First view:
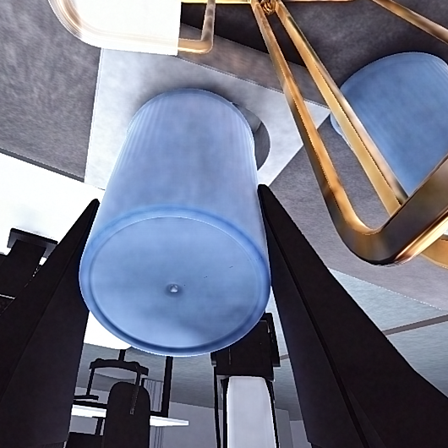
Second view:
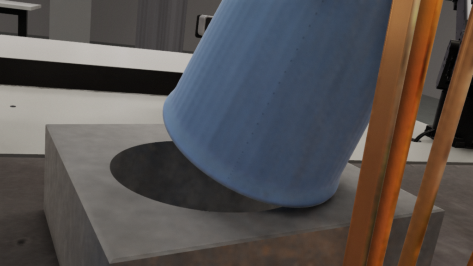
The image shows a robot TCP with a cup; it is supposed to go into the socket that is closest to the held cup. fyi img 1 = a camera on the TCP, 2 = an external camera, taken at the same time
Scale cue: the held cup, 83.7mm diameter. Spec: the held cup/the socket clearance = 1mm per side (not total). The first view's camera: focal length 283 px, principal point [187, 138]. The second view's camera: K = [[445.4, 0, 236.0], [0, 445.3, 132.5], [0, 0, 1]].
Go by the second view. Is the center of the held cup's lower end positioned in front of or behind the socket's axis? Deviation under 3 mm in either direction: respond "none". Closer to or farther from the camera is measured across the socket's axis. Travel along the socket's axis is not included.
none
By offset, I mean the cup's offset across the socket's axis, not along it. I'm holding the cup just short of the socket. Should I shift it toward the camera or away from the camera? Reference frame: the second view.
I should shift it toward the camera.
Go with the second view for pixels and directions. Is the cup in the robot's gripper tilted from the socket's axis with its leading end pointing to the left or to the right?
Left
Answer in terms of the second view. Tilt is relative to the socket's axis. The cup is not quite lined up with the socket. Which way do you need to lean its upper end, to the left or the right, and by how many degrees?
To the left, 16.3°
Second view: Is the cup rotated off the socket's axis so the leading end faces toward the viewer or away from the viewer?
Away
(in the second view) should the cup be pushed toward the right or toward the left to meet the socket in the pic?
toward the left
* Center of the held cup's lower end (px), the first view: [188, 153]
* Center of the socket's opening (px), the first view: [208, 149]
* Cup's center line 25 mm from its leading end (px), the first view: [186, 169]
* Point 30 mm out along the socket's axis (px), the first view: [207, 182]
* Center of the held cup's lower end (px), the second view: [253, 138]
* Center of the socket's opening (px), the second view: [209, 169]
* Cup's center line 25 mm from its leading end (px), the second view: [278, 92]
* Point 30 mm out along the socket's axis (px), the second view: [217, 104]
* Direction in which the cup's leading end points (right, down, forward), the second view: [-0.39, 0.78, 0.49]
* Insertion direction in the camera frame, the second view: [-0.13, 0.96, 0.25]
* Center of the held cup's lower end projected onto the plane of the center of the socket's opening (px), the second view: [248, 173]
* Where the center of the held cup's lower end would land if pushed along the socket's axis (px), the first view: [190, 136]
